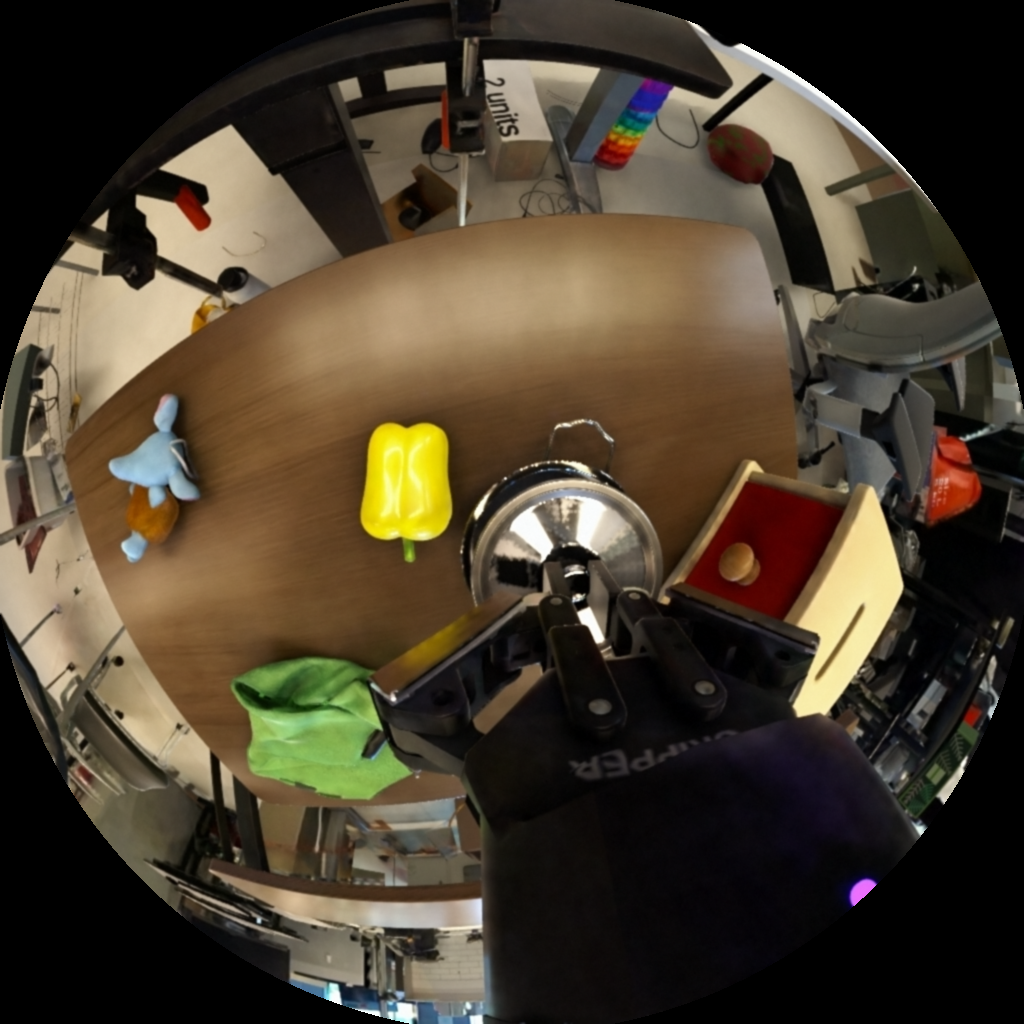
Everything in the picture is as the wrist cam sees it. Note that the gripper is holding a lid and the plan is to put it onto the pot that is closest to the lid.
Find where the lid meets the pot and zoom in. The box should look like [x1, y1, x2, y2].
[350, 430, 680, 760]
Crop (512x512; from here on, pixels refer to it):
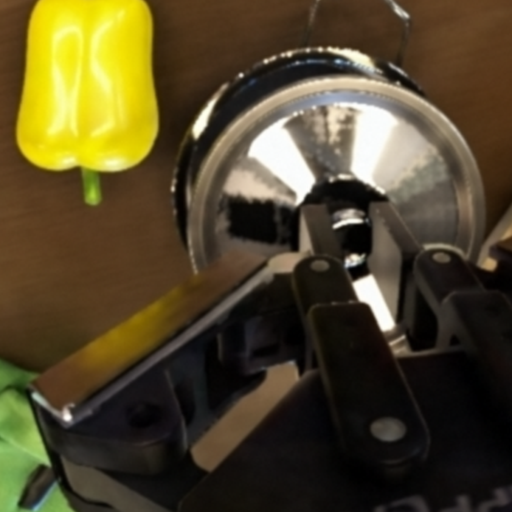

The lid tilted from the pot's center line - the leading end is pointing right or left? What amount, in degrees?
7° right

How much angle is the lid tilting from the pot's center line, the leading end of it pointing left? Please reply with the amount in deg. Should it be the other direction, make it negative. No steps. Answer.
-7

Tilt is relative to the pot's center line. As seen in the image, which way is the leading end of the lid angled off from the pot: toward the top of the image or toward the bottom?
bottom

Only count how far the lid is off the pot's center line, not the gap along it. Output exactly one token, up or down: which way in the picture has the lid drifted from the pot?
down

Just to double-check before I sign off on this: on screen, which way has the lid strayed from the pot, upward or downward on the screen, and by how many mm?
Downward, 6.4 mm
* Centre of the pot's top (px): (320, 194)
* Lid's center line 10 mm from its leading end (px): (347, 237)
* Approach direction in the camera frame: [-0.15, -0.26, 0.95]
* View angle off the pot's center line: 27°
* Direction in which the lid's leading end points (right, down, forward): [-0.02, -0.07, 1.00]
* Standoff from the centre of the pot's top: 14.9 mm
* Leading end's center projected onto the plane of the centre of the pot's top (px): (329, 210)
